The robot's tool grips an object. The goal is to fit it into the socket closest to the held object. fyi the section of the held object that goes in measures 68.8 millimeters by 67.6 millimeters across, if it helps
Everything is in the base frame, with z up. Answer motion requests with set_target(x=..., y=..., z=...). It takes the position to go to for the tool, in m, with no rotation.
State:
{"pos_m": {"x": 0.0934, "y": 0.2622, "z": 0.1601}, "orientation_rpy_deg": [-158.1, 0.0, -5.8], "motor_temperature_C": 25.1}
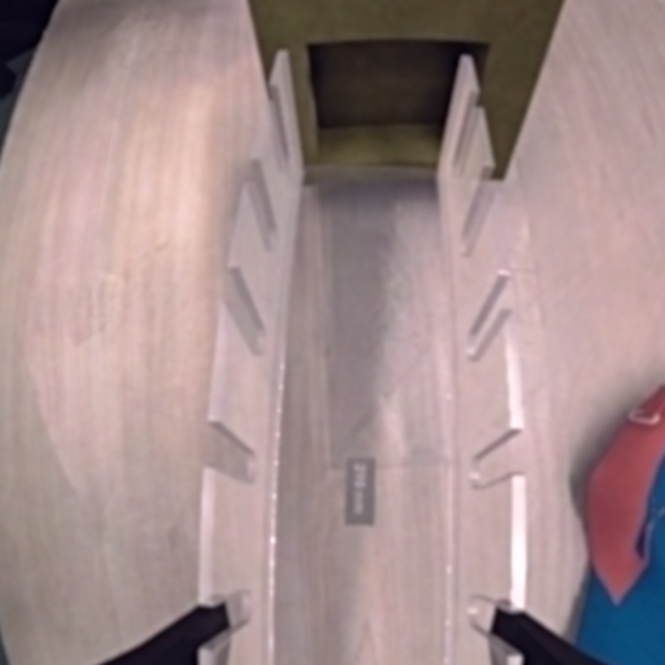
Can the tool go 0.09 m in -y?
set_target(x=0.0934, y=0.1722, z=0.1601)
